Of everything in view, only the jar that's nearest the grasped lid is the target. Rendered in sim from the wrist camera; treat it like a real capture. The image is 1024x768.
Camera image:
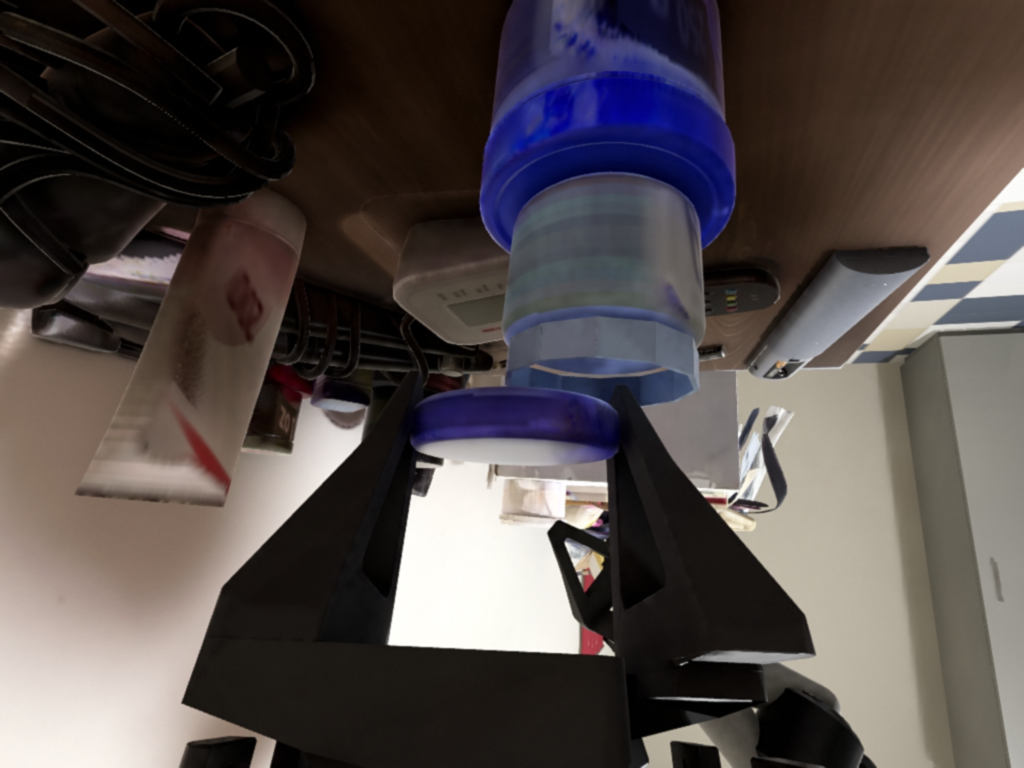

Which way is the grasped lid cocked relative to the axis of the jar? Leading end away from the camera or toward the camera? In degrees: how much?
away, 1.0°
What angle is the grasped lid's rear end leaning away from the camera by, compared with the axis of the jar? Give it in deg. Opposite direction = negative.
-1.0
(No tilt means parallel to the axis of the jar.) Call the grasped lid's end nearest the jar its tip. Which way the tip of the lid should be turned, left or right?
It should be turned to the right.
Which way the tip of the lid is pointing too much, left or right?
It points too much to the left.
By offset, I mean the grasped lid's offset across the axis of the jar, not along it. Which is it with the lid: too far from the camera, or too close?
Too far from the camera, 6.9 mm.
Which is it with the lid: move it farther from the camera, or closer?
Move it closer to the camera, 6.9 mm.
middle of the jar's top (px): (597, 387)
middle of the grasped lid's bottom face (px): (517, 410)
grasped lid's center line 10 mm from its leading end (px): (516, 443)
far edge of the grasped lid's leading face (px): (523, 429)
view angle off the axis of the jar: 74.7°
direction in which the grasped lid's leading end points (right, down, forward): [0.05, -0.96, 0.28]
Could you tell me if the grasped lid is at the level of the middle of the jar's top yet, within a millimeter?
no
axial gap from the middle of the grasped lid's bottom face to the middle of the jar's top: 6.6 mm
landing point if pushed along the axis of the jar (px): (519, 388)
